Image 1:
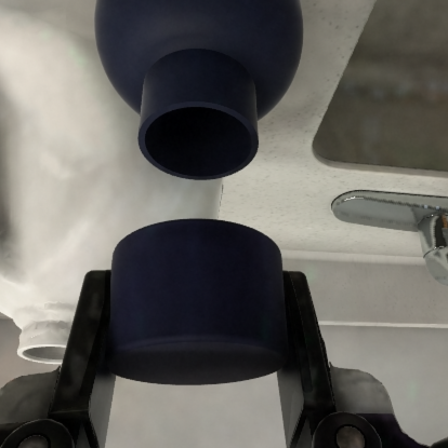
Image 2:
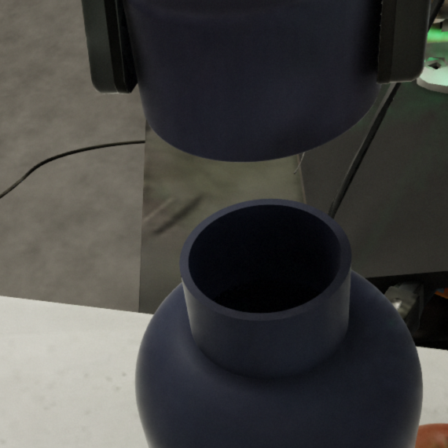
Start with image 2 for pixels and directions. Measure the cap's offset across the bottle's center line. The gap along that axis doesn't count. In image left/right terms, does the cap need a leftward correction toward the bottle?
Yes
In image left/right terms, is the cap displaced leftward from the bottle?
No
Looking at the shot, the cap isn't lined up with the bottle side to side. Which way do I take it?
Left
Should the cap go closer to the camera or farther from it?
Closer
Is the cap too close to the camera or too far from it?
Too far
